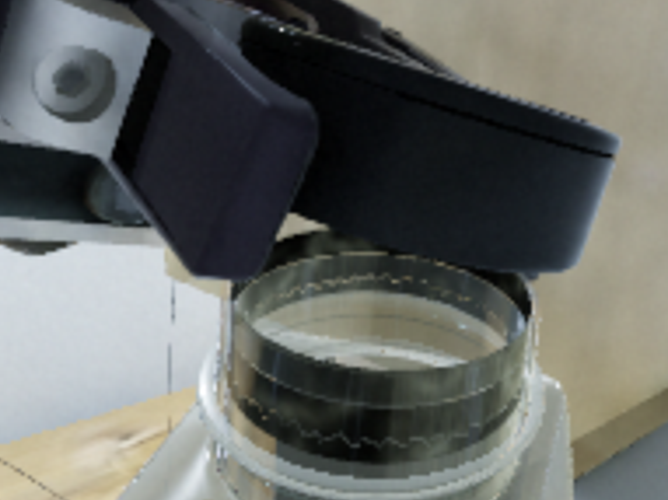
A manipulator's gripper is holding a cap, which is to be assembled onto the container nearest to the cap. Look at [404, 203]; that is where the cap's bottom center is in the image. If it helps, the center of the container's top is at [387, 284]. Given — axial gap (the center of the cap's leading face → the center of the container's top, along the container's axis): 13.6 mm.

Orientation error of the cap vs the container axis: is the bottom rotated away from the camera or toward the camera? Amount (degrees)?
Toward, 10°

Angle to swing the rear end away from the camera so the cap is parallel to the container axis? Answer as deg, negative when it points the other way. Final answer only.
-10

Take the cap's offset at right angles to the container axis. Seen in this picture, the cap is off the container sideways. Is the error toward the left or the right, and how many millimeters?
Toward the right, 1 mm

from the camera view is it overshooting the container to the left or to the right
to the right

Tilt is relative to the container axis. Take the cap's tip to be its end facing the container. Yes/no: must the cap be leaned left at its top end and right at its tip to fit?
yes

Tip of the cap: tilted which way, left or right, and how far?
10° to the left

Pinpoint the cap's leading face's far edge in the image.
[402, 174]

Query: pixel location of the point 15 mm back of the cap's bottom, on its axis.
[433, 106]

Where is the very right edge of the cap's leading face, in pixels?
[573, 252]

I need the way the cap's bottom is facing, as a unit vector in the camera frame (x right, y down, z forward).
[-0.30, 0.93, 0.20]

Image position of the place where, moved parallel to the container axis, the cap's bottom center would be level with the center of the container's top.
[396, 284]

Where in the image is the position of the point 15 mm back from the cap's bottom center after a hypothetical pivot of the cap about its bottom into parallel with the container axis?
[414, 104]

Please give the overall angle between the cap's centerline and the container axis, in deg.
14°
